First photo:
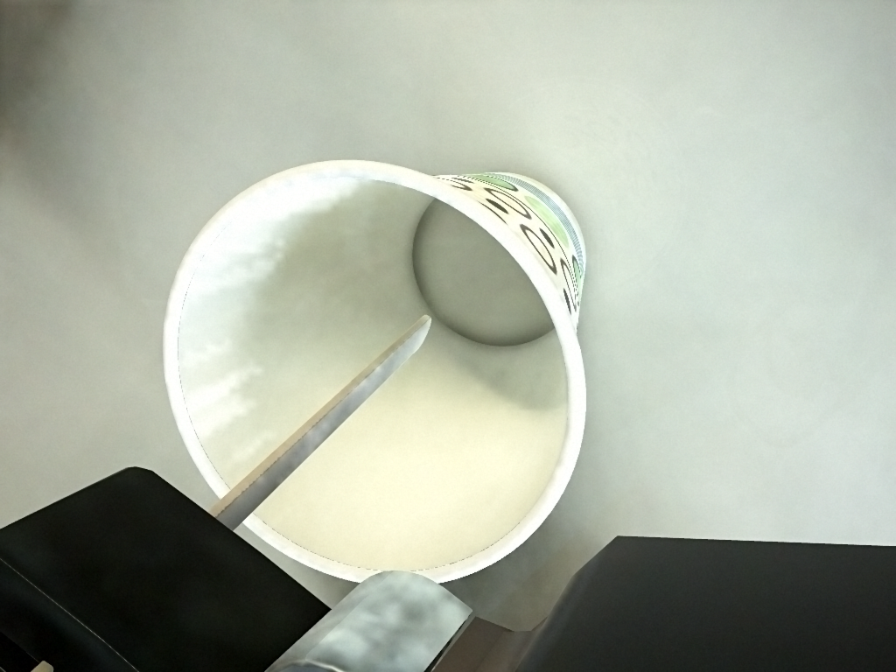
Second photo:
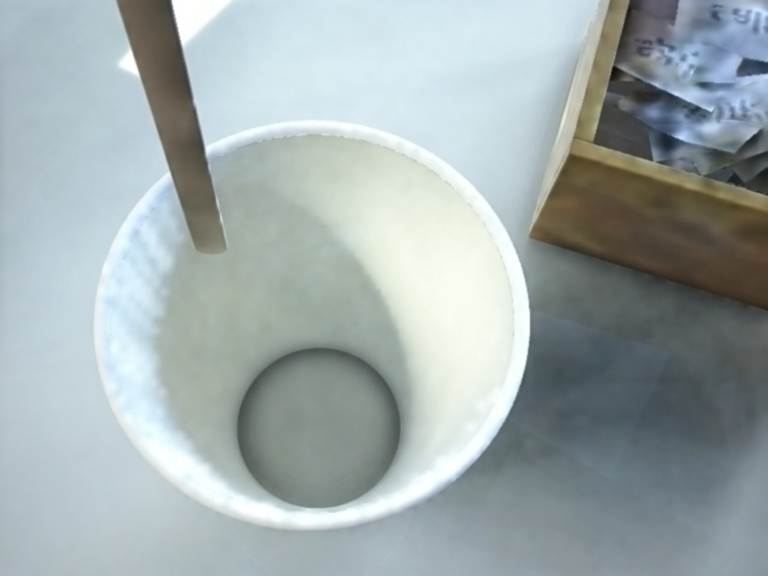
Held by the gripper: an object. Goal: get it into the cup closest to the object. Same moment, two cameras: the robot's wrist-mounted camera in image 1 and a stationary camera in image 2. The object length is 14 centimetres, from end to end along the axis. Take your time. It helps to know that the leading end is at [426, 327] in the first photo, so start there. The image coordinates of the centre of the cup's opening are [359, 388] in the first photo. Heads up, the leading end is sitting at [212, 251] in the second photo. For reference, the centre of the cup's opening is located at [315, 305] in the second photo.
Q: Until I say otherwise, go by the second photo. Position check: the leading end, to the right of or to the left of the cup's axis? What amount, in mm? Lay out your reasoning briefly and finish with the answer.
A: Leading end at [212, 251], cup at [315, 305]
Gap along the axis ≈ 6.1 mm
Pushed straight in, it lands at [216, 264]
Its miss has a component of 90.6 px left
Scale that way ≈ 5.02 px/mm
Offset = 90.6 / 5.02 = 18.0 mm
Final answer: Left, 18.0 mm
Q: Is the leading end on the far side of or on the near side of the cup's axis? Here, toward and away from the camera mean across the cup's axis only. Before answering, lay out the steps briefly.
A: The second photo: leading end at [212, 251], cup at [315, 305]
The first photo: leading end at [426, 327], cup at [359, 388]
Let g be the gap along the axis, d the offset away from the second photo's camera, and s the offset to the right in the second photo
s ≈ -18.1 mm
In the second photo it looks 11.3 mm out along the axis: 0.35 g + 0.93 d + 0.13 s = 11.3
In the first photo it looks -16.1 mm out along the axis: 0.49 g - 0.49 d + 0.72 s = -16.1
Solving: g = 6.1 mm, d = 12.4 mm
Final answer: Far side
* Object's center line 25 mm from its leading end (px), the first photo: [377, 372]
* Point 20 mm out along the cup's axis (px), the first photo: [318, 426]
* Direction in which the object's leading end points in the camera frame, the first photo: [0.29, -0.30, 0.91]
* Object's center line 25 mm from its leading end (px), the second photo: [196, 192]
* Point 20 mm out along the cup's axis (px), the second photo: [313, 267]
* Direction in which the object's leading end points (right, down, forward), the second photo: [-0.07, 0.37, 0.93]
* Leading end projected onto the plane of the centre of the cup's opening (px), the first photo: [436, 317]
